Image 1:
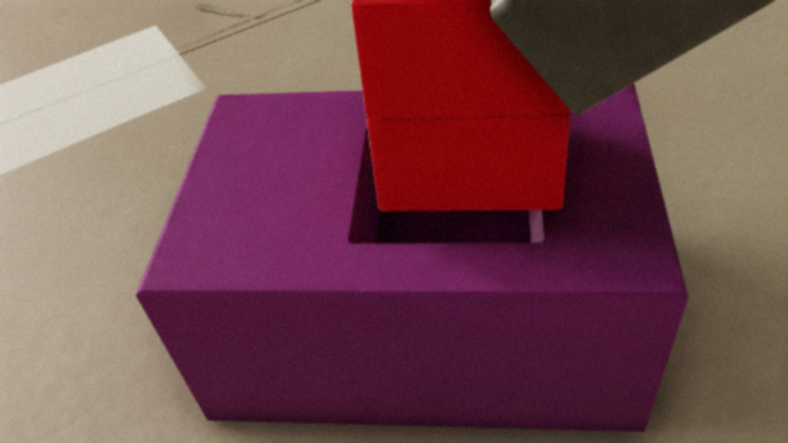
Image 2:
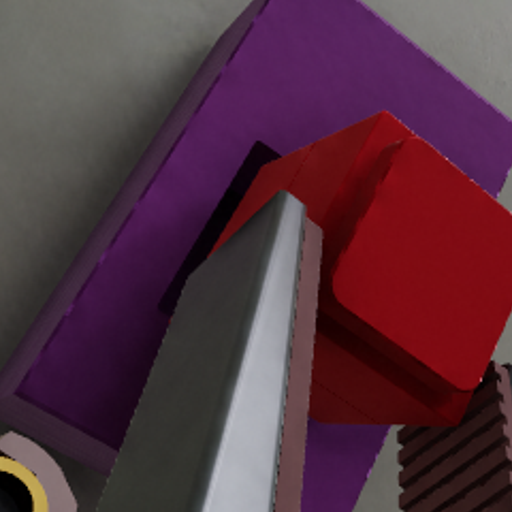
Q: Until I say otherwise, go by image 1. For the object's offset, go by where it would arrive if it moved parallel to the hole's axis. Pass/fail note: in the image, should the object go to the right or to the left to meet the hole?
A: To the left
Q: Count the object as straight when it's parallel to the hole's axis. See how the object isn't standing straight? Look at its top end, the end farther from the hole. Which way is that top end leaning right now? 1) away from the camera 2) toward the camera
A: 1
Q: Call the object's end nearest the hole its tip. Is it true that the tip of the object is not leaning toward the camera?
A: No
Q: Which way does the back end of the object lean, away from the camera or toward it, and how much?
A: Away from the camera, 5 degrees.
